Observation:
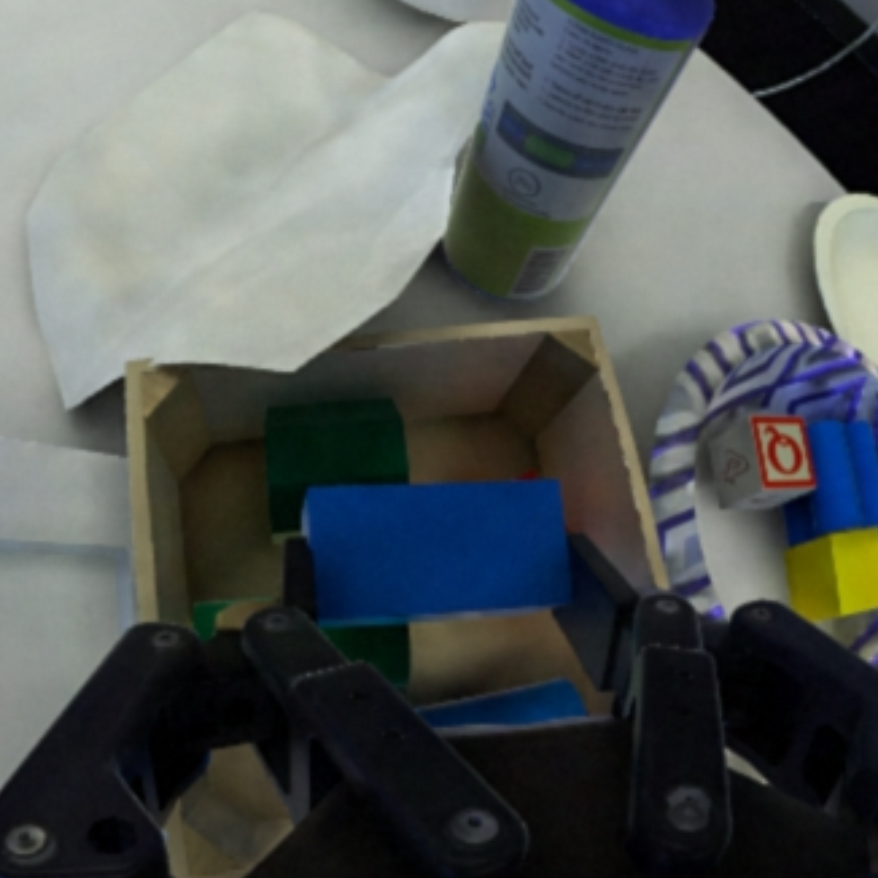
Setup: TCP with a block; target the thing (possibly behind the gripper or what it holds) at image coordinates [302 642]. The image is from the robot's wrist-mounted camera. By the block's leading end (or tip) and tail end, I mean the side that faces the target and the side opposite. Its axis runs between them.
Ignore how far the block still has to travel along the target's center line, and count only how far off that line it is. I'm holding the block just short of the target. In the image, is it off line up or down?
up

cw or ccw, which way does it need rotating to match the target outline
ccw

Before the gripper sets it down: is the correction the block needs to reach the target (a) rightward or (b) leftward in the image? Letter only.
b

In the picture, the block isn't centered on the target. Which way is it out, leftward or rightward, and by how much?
Rightward, 29.2 mm

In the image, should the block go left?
Yes
